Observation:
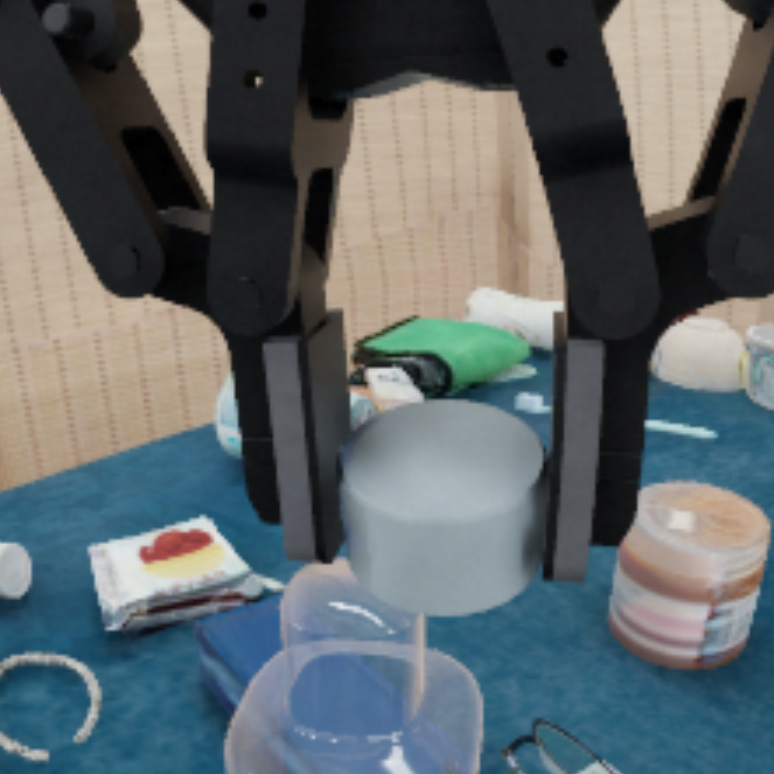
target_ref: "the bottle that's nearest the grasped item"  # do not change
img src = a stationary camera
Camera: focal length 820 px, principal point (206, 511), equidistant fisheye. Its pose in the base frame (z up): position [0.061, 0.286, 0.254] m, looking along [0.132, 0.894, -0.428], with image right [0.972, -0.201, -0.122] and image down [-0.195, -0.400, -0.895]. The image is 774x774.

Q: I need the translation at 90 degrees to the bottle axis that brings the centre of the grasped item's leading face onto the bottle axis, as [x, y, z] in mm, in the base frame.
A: [-13.8, 8.4, 0.0]
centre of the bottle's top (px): (353, 593)

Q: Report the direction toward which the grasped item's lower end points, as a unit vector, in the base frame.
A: [0.10, 0.16, -0.98]
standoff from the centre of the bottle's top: 11 mm
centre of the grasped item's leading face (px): (444, 543)

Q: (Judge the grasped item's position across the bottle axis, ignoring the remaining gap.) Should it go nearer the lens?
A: No

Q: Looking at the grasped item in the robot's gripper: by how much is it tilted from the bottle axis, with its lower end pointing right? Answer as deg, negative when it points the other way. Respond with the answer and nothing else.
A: +2

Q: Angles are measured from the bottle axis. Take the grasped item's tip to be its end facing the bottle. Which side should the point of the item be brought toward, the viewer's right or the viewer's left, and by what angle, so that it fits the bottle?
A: The viewer's left, 2°

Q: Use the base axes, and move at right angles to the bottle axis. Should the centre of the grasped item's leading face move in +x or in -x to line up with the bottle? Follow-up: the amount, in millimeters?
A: 14 mm -x

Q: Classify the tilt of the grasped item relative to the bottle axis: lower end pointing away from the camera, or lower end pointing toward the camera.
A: away

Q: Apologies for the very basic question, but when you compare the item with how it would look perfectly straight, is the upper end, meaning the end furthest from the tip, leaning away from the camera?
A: No
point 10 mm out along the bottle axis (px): (351, 544)
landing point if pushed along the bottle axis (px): (443, 599)

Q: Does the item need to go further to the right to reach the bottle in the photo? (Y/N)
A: N

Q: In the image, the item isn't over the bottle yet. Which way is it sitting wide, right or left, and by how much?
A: Right, 16 mm
